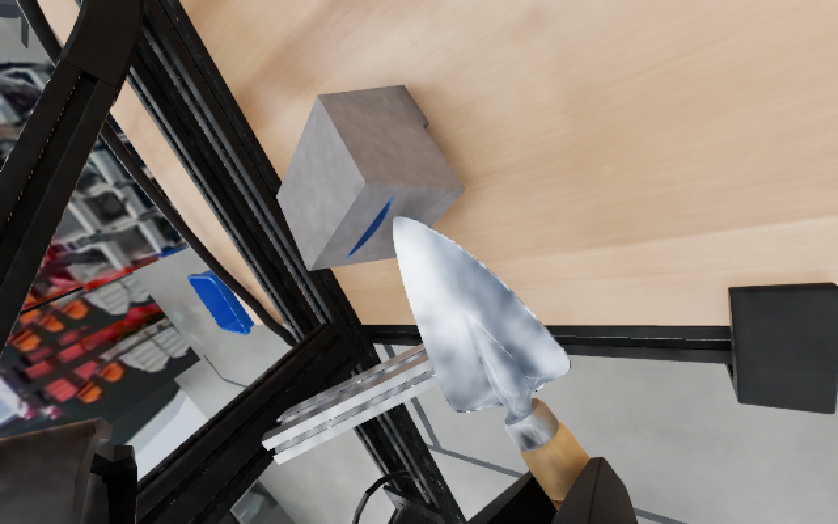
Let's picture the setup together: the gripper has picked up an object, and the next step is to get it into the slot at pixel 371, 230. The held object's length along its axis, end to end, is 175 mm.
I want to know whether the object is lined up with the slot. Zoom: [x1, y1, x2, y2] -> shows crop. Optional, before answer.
[230, 24, 730, 524]
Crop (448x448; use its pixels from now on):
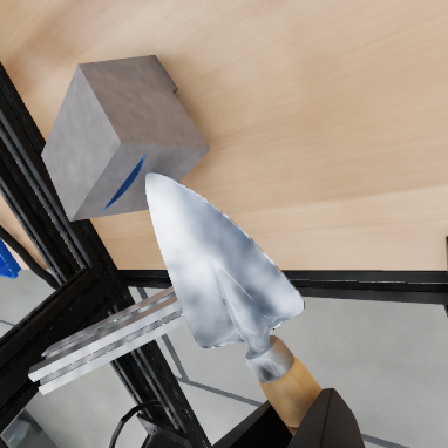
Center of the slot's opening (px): (126, 185)
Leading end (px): (147, 173)
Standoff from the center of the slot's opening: 0.2 mm
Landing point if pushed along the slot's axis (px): (146, 173)
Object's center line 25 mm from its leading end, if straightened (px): (175, 223)
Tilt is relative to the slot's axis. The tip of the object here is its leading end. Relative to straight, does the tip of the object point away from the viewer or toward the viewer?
toward
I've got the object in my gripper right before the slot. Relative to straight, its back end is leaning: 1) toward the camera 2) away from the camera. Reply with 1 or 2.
2
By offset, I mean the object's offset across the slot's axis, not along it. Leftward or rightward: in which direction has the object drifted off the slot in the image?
Rightward
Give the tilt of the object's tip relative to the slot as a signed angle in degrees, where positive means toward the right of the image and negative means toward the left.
-6°
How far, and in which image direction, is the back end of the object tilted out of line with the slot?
6° to the right
